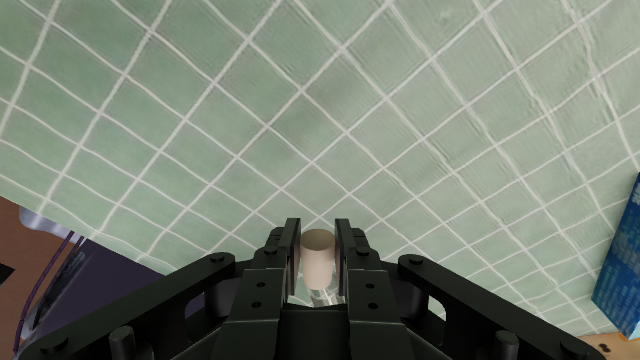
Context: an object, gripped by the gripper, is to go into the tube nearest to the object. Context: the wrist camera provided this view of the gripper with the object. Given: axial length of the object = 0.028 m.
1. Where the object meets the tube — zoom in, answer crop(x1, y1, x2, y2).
crop(260, 210, 370, 320)
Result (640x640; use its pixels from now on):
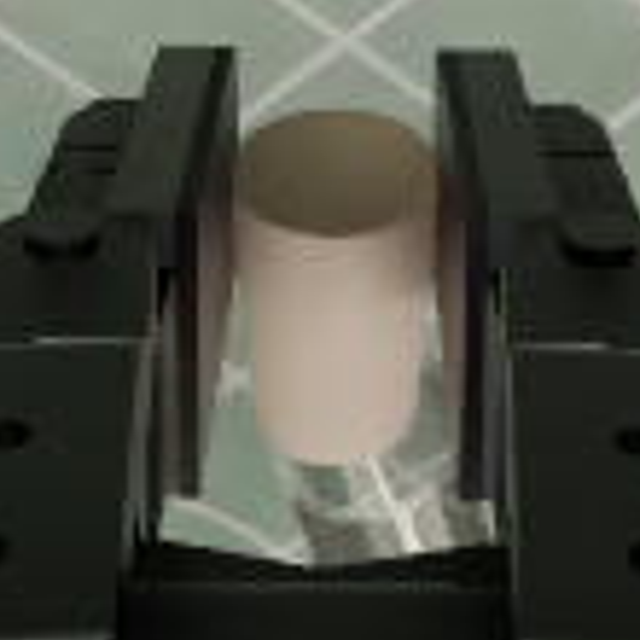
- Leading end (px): (334, 407)
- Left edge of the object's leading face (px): (254, 423)
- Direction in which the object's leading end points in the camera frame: [-0.01, 0.90, 0.43]
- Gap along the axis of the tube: 4 mm
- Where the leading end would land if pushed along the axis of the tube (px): (344, 432)
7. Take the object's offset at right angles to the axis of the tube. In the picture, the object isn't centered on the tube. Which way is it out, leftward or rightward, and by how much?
Leftward, 2 mm
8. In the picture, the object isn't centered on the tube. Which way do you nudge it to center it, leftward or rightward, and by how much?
Rightward, 2 mm
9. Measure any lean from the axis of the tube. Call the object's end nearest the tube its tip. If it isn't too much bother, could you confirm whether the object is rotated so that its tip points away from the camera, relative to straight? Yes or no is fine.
No
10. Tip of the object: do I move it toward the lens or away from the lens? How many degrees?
Away from the lens, 7°
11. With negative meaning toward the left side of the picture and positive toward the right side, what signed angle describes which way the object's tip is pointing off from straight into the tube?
-16°
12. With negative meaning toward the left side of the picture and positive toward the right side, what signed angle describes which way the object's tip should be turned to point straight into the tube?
+16°
